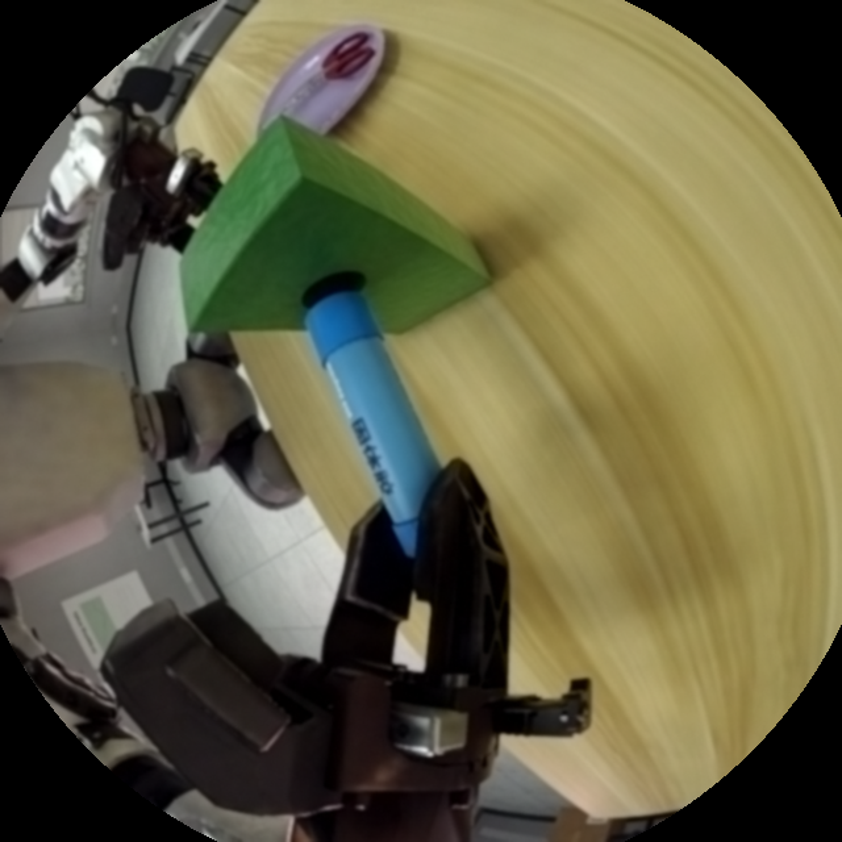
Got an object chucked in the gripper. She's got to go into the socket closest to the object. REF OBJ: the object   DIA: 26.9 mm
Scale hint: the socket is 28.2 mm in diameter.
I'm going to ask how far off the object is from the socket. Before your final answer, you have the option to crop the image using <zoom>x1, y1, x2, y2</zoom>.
<zoom>210, 180, 550, 520</zoom>
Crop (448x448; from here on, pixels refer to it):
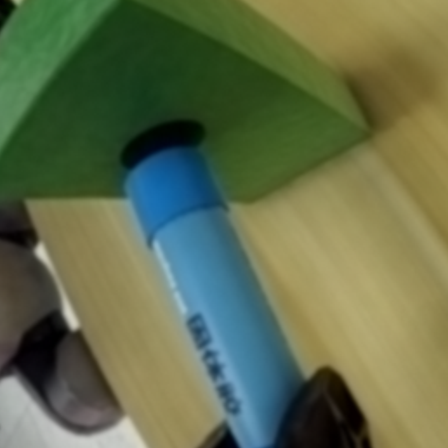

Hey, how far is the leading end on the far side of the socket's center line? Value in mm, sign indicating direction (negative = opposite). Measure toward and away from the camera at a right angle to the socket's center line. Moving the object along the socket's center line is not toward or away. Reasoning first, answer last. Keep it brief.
Leading end at [165, 173], socket at [163, 146]
Gap along the axis ≈ 7.5 mm
Pushed straight in, it lands at [157, 153]
Its miss has a component of 4.5 px away from the camera
Scale that way ≈ 1.43 px/mm
Offset = 4.5 / 1.43 = 3.1 mm
Final answer: 3.1

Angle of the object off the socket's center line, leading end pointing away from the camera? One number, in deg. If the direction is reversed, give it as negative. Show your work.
If it were straight, the object would be seen about 66° from end-on
It's seen about 60° from end-on
Its back end leans 66 - 60 = 6° towards the camera, so its leading end points away from the camera
Final answer: 6

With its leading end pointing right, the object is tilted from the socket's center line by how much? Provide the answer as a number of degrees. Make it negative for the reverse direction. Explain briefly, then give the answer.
Leading end at [165, 173]
50 mm back along its center line: [229, 320]
If it were straight, that would be at [222, 324]
The difference has a component of 7.6 px right
At about 3.53 px/mm, that's 7.6 / 3.53 = 2.2 mm
Its back end leans asin(2.2 / 50) = 3° that way, so its leading end points left
Final answer: -3
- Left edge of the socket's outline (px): [120, 163]
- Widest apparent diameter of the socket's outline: 91 px
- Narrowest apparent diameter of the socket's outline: 41 px
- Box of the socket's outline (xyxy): [120, 119, 206, 170]
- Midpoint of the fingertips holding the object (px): [281, 388]
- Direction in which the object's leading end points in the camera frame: [-0.42, -0.90, 0.11]
